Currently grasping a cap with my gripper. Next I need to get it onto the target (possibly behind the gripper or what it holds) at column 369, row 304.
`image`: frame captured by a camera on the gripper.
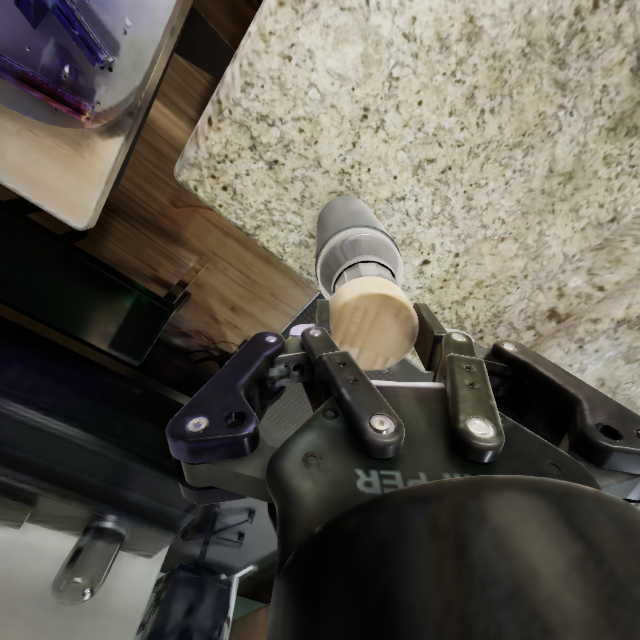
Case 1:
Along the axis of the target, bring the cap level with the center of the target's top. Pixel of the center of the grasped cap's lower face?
(363, 303)
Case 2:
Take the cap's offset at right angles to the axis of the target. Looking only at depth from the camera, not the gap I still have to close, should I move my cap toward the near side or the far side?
Toward the far side.
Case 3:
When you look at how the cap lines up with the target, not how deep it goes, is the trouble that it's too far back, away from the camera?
No
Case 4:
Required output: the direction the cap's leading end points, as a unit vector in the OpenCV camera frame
[0.01, -0.45, 0.89]
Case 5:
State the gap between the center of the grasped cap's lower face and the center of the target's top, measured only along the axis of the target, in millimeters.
15 mm
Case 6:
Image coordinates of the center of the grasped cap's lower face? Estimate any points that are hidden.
(366, 315)
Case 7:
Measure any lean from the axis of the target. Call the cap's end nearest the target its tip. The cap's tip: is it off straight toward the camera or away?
Away, by 3°.
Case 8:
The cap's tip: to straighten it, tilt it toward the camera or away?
Toward, by 3°.
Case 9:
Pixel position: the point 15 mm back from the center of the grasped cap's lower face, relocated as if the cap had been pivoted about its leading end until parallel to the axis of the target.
(370, 328)
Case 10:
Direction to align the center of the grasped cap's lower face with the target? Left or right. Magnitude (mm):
right, 3 mm
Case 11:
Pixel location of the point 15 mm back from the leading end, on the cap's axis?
(370, 327)
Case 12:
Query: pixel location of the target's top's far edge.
(377, 331)
